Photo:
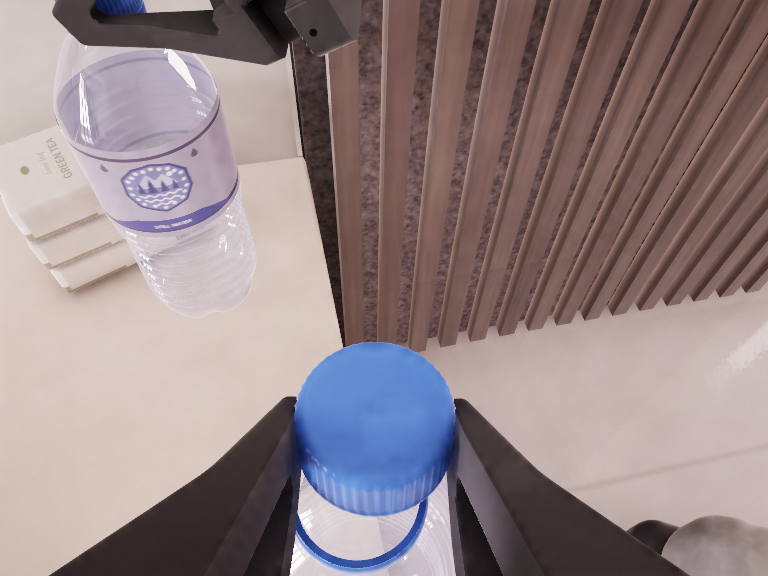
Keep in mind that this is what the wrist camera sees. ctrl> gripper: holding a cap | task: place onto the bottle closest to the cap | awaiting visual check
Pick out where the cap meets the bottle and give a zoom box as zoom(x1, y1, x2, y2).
zoom(220, 276, 520, 576)
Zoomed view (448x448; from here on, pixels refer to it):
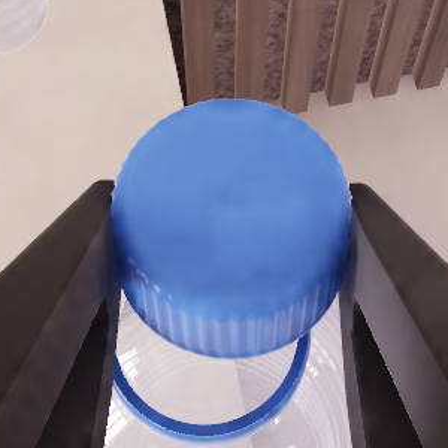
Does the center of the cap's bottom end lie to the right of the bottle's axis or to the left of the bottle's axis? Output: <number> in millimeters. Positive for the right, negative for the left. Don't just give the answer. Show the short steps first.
Bottom at [231, 242], bottle at [205, 302]
Gap along the axis ≈ 6.1 mm
Pushed straight on, it lands at [230, 258]
Its miss has a component of 25.7 px to the right
Scale that way ≈ 7.57 px/mm
Offset = 25.7 / 7.57 = 3.4 mm
Answer: 3.4
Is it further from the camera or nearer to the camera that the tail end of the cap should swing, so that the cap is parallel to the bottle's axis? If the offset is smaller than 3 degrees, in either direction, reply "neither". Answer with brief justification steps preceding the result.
Bottom at [231, 242]
10 mm back along its center line: [231, 207]
If it were straight, that would be at [231, 212]
The difference has a component of 5.2 px further from the camera
At about 7.97 px/mm, that's 5.2 / 7.97 = 0.7 mm
Its tail end leans asin(0.7 / 10) = 4° that way, so its bottom points nearer to the camera
Answer: nearer
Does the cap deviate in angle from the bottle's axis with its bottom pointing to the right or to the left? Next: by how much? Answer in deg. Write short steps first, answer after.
Bottom at [231, 242]
10 mm back along its center line: [231, 207]
If it were straight, that would be at [231, 212]
The difference has a component of 0.2 px to the left
At about 8.39 px/mm, that's 0.2 / 8.39 = 0.0 mm
Its tail end leans asin(0.0 / 10) = 0° that way
Answer: 0 degrees
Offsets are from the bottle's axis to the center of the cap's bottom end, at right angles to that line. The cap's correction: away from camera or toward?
Toward the camera.
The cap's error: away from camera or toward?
Away from the camera.
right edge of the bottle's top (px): [304, 300]
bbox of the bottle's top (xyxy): [107, 210, 302, 407]
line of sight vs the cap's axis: 24 degrees
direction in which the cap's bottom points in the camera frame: [-0.02, 0.61, 0.79]
